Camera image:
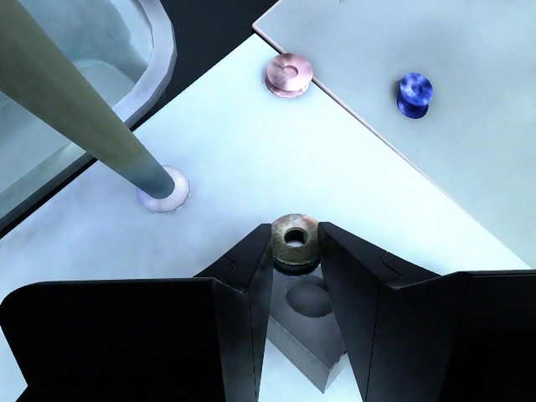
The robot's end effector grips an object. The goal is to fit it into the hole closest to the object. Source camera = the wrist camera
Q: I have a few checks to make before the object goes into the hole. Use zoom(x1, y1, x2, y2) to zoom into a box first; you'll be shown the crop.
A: zoom(190, 180, 360, 350)
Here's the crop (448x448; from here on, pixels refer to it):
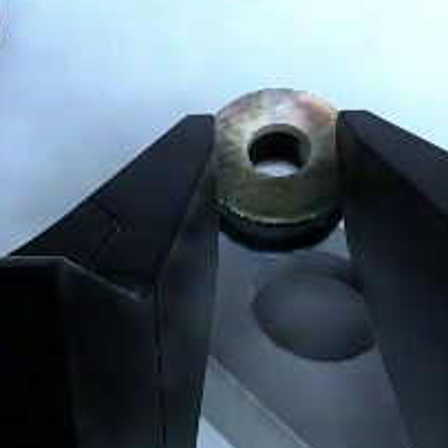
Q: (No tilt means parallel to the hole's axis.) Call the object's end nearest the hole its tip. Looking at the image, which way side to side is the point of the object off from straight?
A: Right
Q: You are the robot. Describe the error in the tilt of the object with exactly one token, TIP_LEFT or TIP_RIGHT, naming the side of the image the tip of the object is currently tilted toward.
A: TIP_RIGHT
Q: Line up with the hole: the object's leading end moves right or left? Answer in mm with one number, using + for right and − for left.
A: 10
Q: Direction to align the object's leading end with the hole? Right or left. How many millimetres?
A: Right, 10 mm
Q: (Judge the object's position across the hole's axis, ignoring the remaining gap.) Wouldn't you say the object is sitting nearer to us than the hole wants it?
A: Yes
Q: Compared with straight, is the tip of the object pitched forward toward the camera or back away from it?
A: The tip is pitched back away from the camera.
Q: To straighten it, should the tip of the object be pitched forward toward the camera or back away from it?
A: The tip should be pitched forward toward the camera.
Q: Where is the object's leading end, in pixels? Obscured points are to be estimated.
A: (274, 190)
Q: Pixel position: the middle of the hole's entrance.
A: (318, 301)
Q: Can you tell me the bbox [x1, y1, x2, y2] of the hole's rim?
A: [249, 249, 388, 362]
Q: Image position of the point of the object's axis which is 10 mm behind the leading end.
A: (273, 156)
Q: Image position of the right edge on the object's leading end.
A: (348, 201)
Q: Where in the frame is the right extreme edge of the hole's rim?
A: (388, 315)
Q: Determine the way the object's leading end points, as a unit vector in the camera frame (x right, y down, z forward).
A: [0.09, 0.64, 0.77]
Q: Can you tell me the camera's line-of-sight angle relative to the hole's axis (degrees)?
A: 40°
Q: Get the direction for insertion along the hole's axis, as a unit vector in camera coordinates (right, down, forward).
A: [-0.04, 0.83, 0.55]
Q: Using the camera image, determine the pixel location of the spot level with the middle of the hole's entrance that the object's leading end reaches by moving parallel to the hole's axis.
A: (260, 307)
